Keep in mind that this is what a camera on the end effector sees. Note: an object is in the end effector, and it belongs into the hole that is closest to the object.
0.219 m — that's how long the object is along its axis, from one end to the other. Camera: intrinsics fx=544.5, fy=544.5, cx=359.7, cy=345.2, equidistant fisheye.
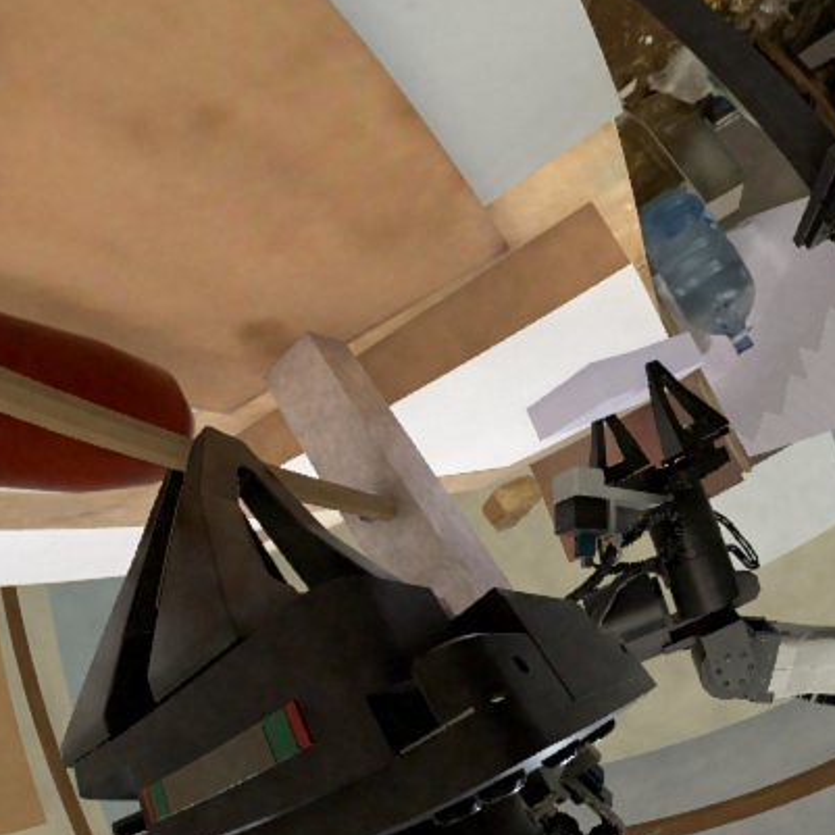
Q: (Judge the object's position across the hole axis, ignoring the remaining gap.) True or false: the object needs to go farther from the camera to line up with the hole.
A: True
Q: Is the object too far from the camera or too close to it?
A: Too close to the camera, by 9.7 mm.
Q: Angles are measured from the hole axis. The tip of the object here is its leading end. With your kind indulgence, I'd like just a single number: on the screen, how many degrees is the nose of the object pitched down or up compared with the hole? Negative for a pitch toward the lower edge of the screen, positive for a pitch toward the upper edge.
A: -13°
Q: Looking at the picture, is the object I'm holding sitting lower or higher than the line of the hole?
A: lower
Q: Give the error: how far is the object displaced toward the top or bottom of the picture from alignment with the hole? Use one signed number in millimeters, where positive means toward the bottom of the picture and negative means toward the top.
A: +2.4 mm
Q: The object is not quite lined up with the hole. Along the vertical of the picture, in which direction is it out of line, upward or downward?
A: Downward
